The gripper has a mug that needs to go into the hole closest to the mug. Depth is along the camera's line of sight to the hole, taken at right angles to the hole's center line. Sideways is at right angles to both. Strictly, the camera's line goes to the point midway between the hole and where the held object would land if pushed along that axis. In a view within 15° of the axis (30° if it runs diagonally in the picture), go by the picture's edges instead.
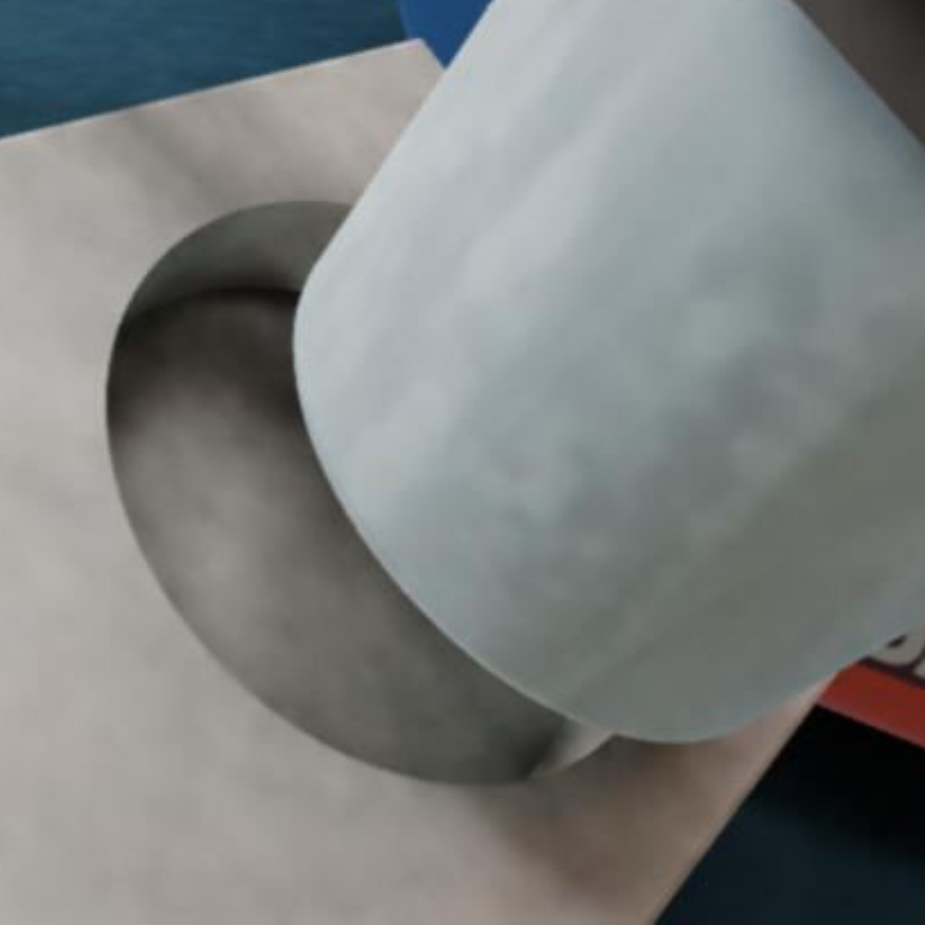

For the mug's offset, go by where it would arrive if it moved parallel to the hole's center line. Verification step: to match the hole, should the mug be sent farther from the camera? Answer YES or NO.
NO
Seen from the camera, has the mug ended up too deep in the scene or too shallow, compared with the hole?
Too deep
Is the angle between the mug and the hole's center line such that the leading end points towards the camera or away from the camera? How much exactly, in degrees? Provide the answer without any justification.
10° towards
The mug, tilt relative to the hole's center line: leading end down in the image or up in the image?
Down
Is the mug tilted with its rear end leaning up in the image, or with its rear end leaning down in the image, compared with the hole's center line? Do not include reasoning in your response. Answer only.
Up
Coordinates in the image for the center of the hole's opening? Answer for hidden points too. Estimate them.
(424, 465)
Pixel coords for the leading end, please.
(550, 472)
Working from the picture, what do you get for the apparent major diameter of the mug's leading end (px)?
617
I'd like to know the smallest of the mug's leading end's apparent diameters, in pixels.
333
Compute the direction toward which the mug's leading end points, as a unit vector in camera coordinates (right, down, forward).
[-0.63, 0.61, 0.48]
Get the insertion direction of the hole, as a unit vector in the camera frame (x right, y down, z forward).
[-0.60, 0.51, 0.62]
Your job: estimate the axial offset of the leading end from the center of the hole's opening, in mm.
8
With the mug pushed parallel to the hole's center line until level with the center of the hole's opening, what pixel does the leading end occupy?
(508, 505)
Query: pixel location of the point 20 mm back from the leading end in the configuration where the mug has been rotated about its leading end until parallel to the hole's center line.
(675, 372)
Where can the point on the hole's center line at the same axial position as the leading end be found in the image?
(464, 429)
